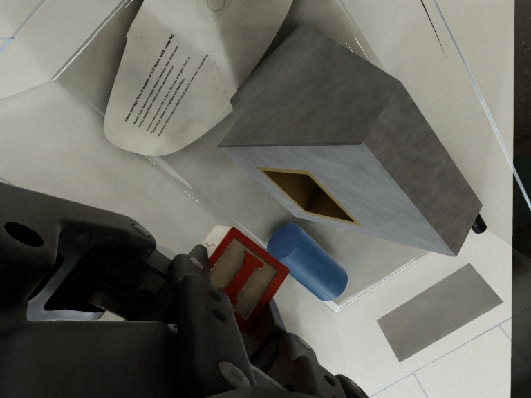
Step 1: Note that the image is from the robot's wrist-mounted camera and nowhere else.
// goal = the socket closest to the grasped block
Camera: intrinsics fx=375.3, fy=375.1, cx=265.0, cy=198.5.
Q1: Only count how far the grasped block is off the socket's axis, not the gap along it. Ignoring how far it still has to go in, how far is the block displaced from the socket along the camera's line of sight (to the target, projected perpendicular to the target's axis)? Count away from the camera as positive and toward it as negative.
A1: +7 mm
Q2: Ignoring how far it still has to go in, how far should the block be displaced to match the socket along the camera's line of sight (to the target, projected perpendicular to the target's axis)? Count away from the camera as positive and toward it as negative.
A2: -7 mm
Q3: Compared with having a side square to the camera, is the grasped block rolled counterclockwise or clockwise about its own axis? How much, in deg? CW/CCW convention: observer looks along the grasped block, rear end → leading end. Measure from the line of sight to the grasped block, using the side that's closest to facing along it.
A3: 17° clockwise
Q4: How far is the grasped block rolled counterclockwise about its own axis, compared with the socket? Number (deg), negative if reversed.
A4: 15
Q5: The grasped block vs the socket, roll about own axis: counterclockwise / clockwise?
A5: counterclockwise
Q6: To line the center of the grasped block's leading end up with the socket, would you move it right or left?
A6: right
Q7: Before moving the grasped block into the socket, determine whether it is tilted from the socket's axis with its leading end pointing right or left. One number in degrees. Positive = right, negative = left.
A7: 1
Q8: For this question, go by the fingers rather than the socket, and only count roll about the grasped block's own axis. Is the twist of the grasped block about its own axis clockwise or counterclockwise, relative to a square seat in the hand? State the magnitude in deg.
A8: 5° clockwise
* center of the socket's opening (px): x=306, y=195
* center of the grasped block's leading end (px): x=250, y=245
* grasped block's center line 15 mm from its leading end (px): x=229, y=275
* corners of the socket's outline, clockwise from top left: x=262, y=170, x=307, y=174, x=354, y=222, x=305, y=211
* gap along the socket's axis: 3.0 cm
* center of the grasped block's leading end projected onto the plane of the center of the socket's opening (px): x=288, y=189
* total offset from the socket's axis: 1.1 cm
